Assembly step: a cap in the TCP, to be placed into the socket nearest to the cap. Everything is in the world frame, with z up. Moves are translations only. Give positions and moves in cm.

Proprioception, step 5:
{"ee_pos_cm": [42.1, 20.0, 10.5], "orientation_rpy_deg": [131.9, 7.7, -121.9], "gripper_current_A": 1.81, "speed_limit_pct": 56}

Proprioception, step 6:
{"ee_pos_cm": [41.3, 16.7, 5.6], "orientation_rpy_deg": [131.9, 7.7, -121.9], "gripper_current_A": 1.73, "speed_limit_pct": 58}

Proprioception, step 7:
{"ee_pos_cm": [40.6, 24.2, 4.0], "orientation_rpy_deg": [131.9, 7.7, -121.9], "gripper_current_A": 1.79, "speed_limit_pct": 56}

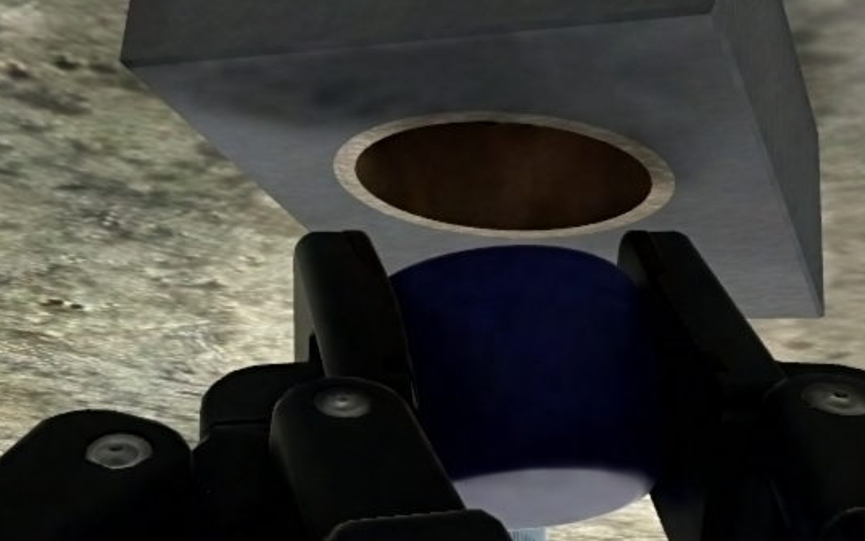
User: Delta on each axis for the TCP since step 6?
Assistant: [-0.7, 7.5, -1.6]
